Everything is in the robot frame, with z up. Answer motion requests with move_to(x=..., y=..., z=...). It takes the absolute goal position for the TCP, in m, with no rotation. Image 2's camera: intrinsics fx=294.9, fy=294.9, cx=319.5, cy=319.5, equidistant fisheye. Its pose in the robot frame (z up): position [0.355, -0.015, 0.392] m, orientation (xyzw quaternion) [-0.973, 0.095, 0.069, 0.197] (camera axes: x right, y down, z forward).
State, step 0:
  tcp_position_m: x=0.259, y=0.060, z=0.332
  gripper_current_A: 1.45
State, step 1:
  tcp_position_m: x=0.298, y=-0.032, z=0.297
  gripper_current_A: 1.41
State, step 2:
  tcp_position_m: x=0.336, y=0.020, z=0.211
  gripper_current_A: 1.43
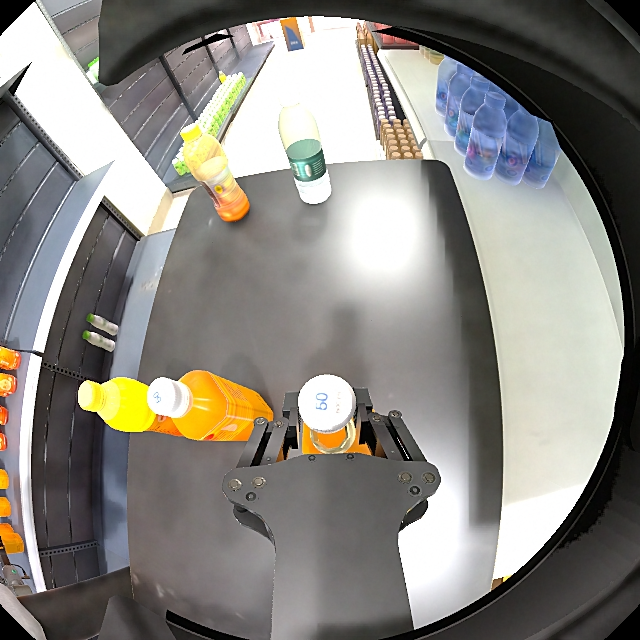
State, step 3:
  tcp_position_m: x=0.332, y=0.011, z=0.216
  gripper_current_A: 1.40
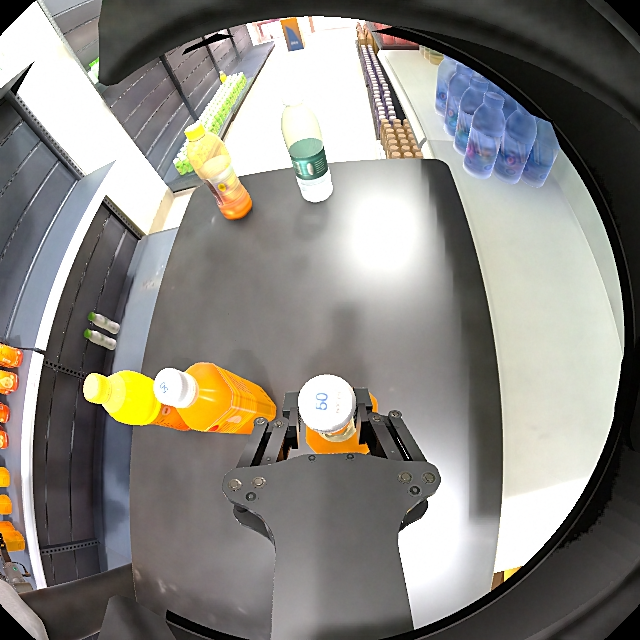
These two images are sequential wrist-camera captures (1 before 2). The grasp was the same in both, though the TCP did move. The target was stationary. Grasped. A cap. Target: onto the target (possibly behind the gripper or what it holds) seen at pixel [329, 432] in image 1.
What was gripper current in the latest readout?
1.40 A

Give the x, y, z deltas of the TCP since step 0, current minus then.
x=0.073, y=-0.049, z=-0.116

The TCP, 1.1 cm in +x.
move_to(x=0.343, y=0.011, z=0.216)
